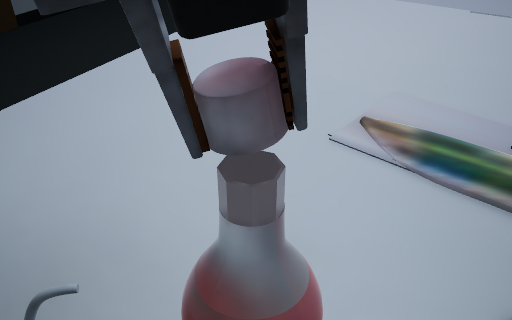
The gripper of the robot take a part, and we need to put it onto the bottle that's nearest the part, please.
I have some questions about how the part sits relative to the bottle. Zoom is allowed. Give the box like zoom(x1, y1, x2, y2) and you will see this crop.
zoom(140, 10, 350, 220)
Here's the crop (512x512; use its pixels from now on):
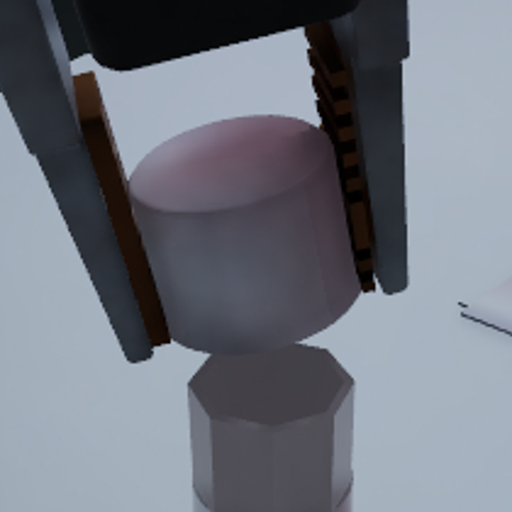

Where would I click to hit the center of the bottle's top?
(271, 382)

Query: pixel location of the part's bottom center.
(259, 292)

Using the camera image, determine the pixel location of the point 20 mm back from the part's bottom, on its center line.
(231, 174)

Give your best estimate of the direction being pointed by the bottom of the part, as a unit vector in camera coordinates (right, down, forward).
[0.19, 0.79, 0.58]

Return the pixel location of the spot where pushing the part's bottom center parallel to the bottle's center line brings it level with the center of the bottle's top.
(260, 339)

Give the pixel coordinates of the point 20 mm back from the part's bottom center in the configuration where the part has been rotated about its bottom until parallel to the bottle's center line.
(257, 169)

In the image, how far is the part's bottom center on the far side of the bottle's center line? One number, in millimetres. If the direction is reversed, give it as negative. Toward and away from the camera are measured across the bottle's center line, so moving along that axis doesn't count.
11.9

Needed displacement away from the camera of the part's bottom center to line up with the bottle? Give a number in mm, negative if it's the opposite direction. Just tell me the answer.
-11.9

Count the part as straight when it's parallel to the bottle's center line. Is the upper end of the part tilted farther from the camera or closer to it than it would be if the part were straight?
closer

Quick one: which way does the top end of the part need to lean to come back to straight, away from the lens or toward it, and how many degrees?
Away from the lens, 2°

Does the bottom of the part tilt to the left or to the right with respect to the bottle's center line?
Right

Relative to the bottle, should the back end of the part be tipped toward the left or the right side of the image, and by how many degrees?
Toward the right side, 11 degrees
